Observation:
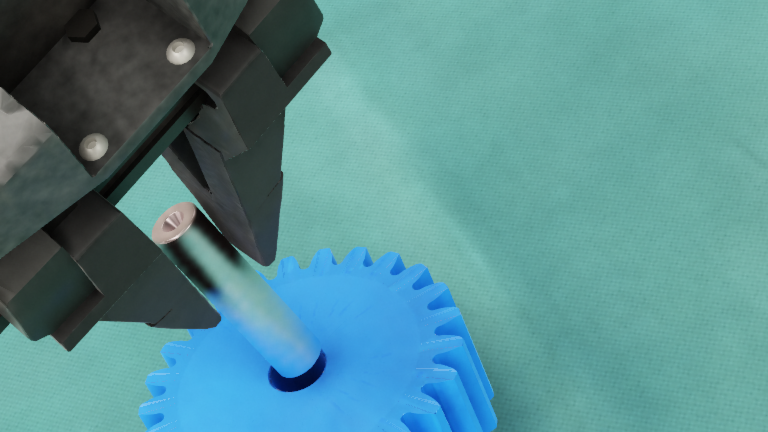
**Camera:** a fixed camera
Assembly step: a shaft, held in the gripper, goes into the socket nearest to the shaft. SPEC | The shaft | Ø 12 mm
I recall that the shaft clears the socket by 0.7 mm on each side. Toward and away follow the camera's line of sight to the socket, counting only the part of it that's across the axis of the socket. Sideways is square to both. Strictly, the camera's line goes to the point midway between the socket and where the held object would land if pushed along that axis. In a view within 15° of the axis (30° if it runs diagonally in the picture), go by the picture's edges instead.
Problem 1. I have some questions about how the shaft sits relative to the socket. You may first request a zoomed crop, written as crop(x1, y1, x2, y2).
crop(120, 162, 390, 432)
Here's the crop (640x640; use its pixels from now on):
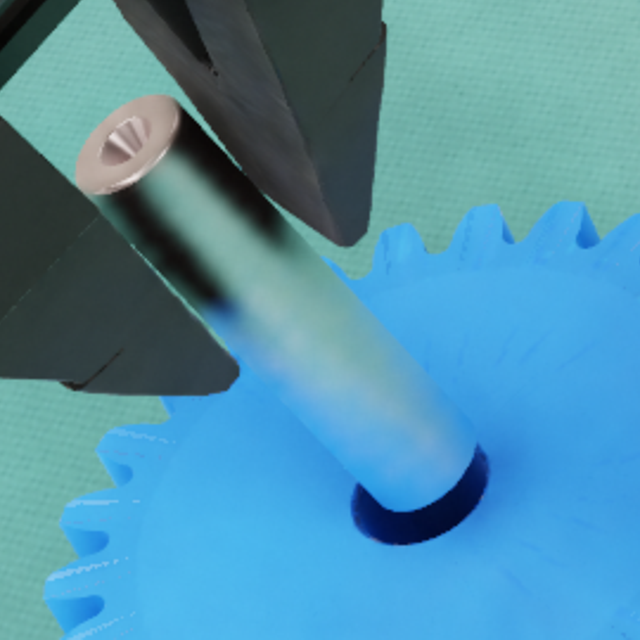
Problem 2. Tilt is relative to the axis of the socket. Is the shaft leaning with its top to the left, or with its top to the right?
Top to the left
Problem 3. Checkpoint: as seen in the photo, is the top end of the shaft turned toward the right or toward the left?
left
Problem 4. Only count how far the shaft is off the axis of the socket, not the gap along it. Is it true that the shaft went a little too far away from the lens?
No
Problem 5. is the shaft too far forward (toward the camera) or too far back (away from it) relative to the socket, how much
too far forward, 2.7 mm
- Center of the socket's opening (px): (420,488)
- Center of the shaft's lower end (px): (427,464)
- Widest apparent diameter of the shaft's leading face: 123 px
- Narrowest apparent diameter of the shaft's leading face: 72 px
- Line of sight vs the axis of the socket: 48°
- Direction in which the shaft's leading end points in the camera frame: [0.52, 0.63, 0.57]
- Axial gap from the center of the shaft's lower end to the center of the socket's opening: 4.9 mm
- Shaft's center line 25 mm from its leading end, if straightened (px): (337,289)
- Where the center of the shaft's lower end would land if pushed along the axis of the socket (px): (444,497)
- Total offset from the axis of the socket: 3.2 mm
